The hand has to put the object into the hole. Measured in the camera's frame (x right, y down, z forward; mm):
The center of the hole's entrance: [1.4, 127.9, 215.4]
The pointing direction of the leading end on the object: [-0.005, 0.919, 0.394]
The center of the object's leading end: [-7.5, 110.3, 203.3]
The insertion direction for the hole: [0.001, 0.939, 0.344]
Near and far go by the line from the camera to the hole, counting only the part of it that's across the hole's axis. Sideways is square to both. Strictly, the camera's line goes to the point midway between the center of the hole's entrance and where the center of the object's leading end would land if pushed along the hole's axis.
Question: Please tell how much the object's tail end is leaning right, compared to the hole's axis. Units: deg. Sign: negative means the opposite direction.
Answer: 0

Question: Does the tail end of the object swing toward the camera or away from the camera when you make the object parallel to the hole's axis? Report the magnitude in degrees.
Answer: 3° away

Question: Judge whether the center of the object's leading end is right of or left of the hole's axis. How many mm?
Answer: 9.0 mm left

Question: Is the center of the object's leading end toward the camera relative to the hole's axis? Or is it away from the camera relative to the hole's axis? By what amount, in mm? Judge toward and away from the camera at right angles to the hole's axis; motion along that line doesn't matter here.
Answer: 5.1 mm toward
